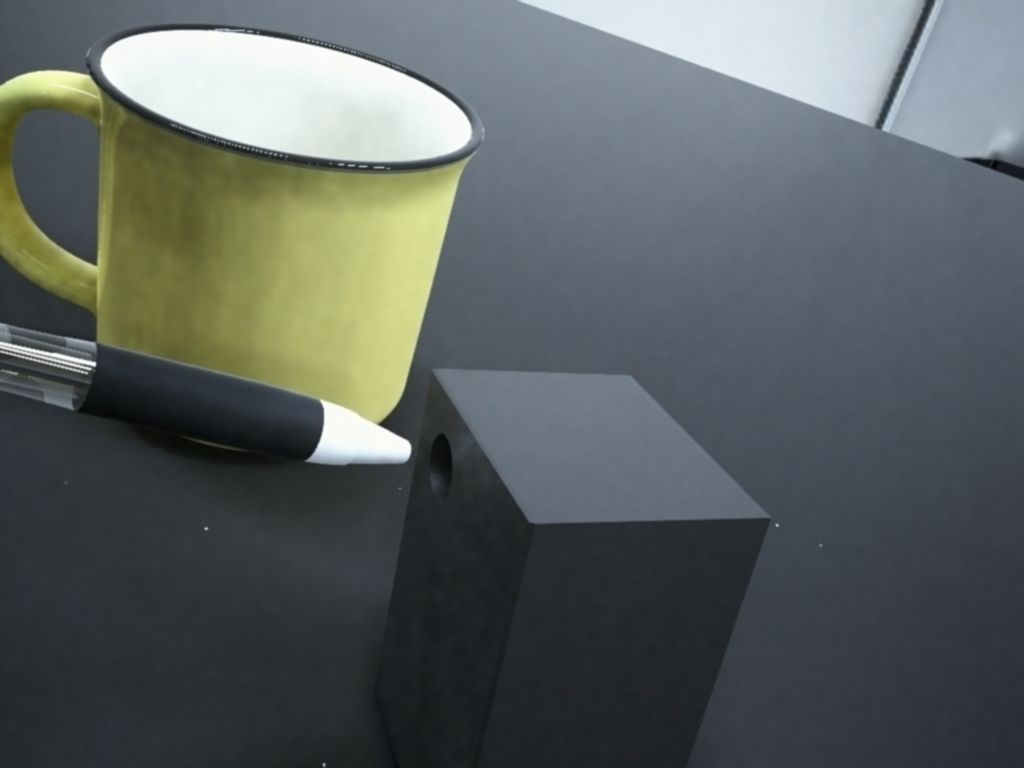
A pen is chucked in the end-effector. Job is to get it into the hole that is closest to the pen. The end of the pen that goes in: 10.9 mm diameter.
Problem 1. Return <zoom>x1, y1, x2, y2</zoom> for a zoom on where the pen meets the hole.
<zoom>170, 300, 490, 620</zoom>
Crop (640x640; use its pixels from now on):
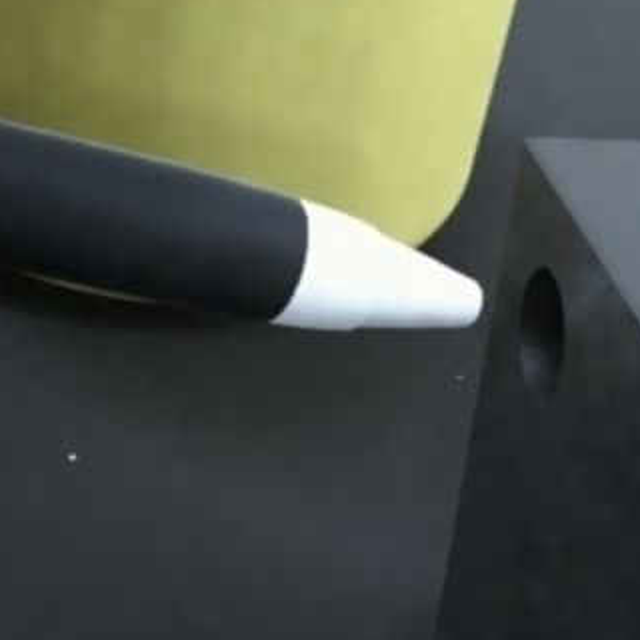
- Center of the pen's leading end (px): (471, 304)
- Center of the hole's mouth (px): (541, 335)
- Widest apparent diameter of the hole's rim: 139 px
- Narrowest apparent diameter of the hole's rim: 45 px
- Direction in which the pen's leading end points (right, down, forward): [0.80, 0.24, 0.56]
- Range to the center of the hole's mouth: 18.7 cm
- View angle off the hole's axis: 71°
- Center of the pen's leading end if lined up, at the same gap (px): (469, 335)
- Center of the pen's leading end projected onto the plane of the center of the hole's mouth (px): (543, 305)
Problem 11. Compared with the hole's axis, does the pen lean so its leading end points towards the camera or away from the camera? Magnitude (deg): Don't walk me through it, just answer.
Away, 13°
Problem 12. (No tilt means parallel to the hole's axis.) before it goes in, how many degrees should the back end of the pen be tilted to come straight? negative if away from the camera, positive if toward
-13°
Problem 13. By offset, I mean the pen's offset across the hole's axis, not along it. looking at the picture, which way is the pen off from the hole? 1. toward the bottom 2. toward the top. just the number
2
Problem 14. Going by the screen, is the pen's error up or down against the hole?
The error is up on the screen.
